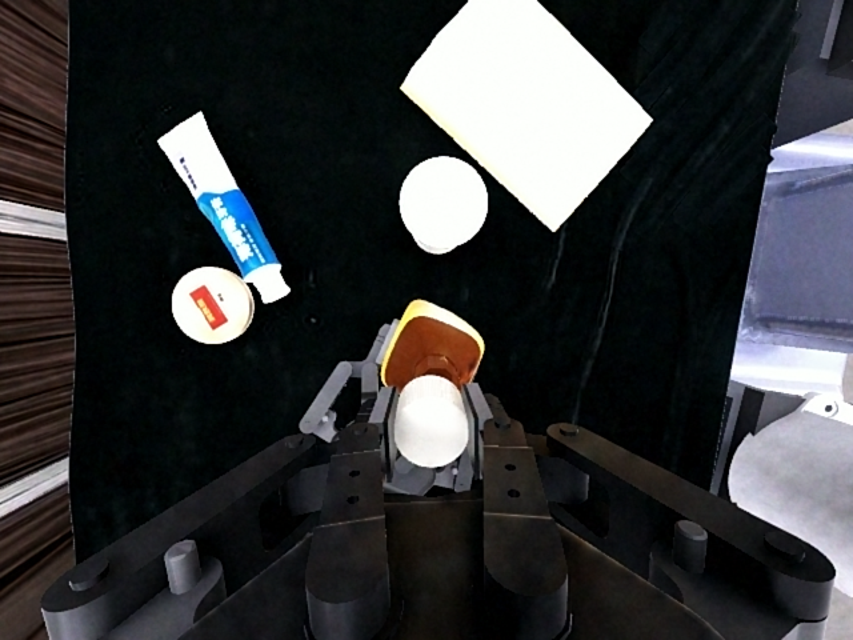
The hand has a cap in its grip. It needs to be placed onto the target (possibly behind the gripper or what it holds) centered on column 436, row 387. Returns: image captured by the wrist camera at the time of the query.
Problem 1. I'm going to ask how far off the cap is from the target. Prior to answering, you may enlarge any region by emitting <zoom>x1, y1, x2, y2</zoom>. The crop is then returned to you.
<zoom>350, 320, 490, 460</zoom>
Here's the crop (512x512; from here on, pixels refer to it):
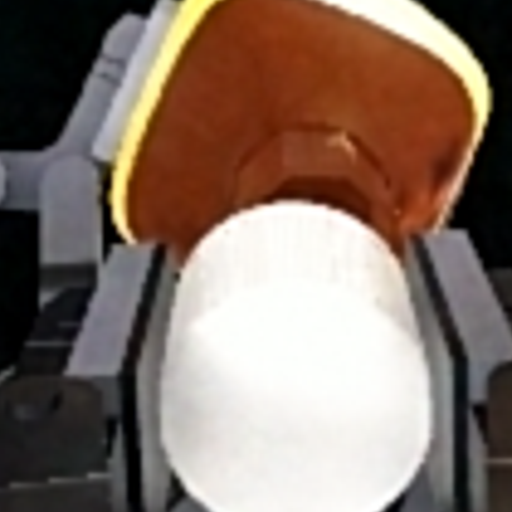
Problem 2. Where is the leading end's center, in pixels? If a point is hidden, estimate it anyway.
x=291, y=315
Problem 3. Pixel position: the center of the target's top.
x=316, y=247
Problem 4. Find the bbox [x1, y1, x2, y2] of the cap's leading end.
[173, 202, 409, 425]
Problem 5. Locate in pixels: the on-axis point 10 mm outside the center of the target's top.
x=320, y=270
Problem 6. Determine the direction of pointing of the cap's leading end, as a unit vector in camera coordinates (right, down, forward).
[-0.01, -0.17, 0.99]
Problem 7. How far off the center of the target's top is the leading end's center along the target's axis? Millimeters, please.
15 mm
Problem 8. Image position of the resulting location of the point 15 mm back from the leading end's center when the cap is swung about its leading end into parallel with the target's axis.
x=295, y=362
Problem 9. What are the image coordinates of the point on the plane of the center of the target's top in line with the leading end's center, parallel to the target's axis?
x=288, y=277
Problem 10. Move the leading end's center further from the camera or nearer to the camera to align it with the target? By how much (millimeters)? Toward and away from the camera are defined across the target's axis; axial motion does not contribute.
4 mm nearer
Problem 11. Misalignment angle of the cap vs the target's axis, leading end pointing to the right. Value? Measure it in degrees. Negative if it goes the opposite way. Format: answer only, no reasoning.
1.0
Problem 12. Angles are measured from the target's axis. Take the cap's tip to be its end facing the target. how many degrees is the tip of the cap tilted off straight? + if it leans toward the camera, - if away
+3.9°
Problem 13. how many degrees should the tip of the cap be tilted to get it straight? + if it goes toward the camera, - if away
-3.9°
